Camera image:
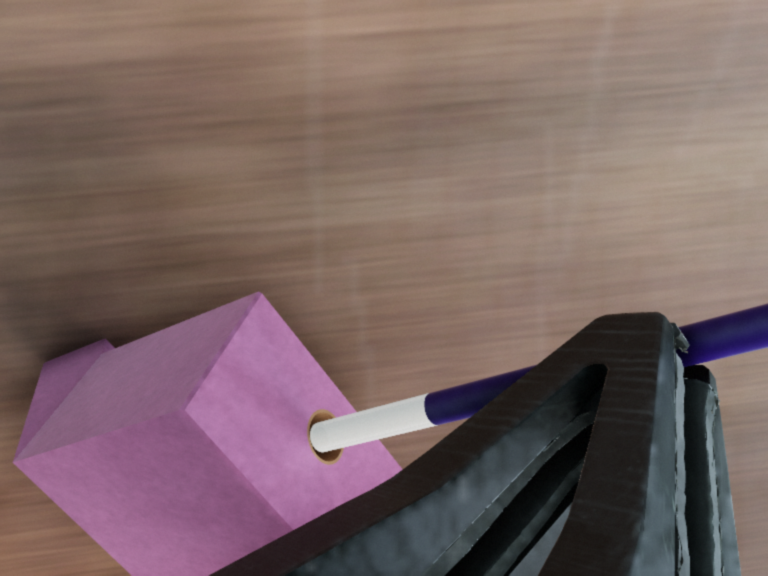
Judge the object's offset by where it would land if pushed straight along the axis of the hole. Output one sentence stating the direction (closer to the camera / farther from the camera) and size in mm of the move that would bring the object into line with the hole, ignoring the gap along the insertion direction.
Move it 2.6 mm farther from the camera.
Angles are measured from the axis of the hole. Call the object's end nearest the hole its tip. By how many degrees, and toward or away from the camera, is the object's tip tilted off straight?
3 degrees, away from the camera.
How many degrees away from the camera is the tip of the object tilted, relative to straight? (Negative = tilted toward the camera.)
3°
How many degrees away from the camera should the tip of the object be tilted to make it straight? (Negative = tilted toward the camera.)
-3°
